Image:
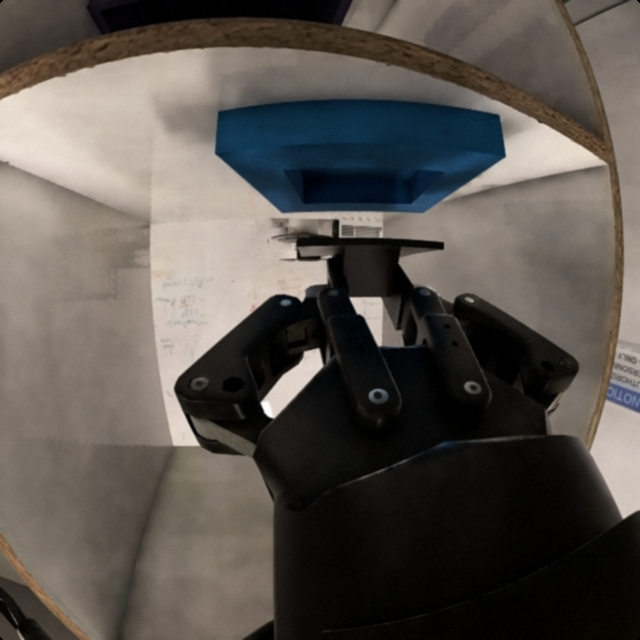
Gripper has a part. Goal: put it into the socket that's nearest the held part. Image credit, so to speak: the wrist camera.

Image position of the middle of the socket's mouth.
(360, 188)
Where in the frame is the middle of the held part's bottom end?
(361, 244)
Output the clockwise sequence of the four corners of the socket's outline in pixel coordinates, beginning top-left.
(282, 169), (445, 171), (410, 204), (303, 203)
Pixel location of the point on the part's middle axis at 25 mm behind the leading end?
(361, 290)
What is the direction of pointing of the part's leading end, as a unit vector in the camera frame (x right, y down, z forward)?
[-0.01, -0.99, -0.14]
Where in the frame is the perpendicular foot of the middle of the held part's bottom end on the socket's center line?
(361, 242)
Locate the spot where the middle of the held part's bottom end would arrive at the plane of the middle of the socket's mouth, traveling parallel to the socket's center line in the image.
(360, 193)
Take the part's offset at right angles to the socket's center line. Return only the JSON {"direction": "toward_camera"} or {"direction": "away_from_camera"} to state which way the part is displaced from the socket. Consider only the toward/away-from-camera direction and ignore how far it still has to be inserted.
{"direction": "away_from_camera"}
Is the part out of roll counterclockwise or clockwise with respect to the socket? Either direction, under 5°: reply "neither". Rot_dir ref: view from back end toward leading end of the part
Clockwise
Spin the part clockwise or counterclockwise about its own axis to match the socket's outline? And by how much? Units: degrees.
Counterclockwise, 6°
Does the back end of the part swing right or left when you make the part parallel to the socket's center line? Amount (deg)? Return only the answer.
0°
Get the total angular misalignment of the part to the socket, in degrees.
1°
